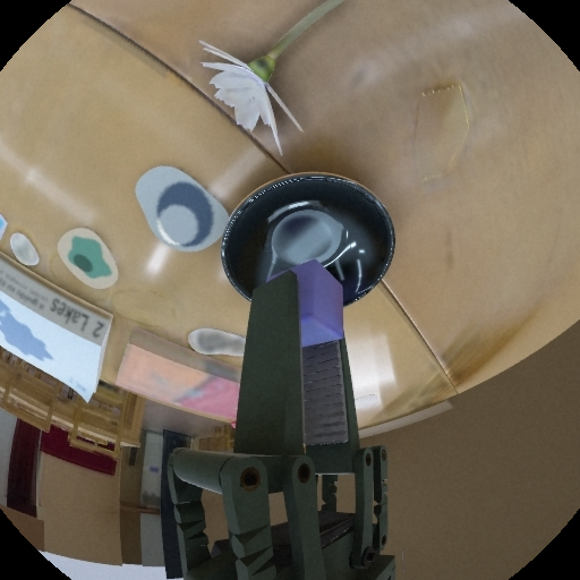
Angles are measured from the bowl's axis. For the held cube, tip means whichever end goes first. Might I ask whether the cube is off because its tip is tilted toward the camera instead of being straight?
Yes

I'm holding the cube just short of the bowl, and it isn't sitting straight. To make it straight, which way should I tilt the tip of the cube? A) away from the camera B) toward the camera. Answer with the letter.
A

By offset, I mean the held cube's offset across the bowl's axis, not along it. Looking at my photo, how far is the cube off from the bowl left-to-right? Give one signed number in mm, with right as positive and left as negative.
-4 mm

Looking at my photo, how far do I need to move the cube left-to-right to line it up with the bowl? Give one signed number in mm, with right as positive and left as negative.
+4 mm

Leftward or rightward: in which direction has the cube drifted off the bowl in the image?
Leftward

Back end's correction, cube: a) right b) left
a

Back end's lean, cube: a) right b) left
b

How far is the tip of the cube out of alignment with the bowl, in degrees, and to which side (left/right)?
9.7 degrees, right
